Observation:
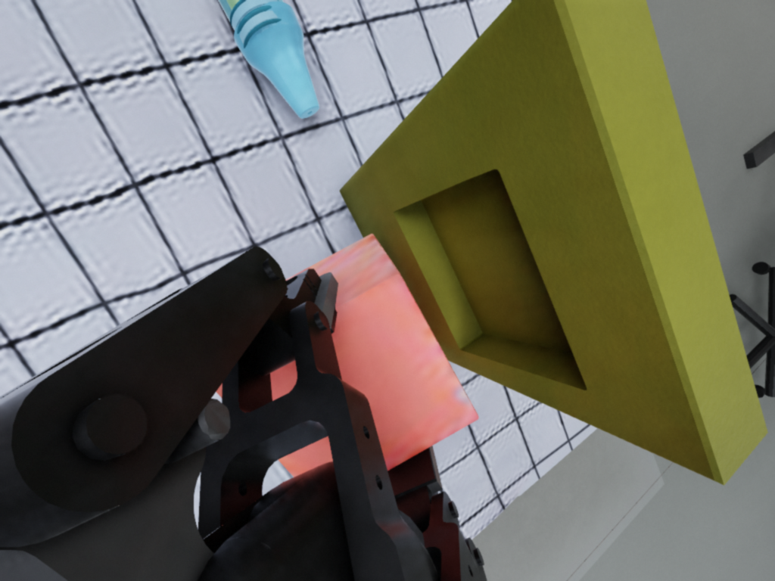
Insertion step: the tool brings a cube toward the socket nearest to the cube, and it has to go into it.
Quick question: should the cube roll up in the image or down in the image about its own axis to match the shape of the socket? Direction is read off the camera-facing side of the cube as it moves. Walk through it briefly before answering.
Across its leading end, its midline runs from (383, 246) to (452, 374)
Matched to the socket, that would run from (381, 245) to (456, 380)
So it's rolled about 9° down in the image
Final answer: Up

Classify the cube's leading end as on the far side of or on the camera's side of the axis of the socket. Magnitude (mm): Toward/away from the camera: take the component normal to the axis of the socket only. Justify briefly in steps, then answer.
Leading end at (420, 315), socket at (471, 286)
Gap along the axis ≈ 13.3 mm
Pushed straight in, it lands at (443, 301)
Its miss has a component of 31.2 px away from the camera
Scale that way ≈ 1.07 px/mm
Offset = 31.2 / 1.07 = 29.2 mm
Final answer: Far side, 29.2 mm

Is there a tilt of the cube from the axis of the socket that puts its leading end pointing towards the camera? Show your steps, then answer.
If it were straight, the cube would be seen about 71° from end-on
It's seen about 88° from end-on
Its back end leans 88 - 71 = 17° away from the camera, so its leading end points towards the camera
Final answer: Yes

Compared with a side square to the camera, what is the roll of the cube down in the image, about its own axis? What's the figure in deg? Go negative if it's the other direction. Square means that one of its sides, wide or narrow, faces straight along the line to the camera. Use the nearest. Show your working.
Across its leading end, its midline runs from (383, 246) to (452, 374)
Square to the camera, that would run from (381, 247) to (461, 388)
So it's rolled about 27° down in the image
Final answer: 27

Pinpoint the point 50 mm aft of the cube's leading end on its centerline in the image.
(323, 370)

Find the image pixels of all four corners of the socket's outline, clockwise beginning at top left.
(393, 212), (495, 162), (590, 397), (459, 349)

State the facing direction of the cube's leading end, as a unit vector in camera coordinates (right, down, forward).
[0.87, -0.49, -0.01]
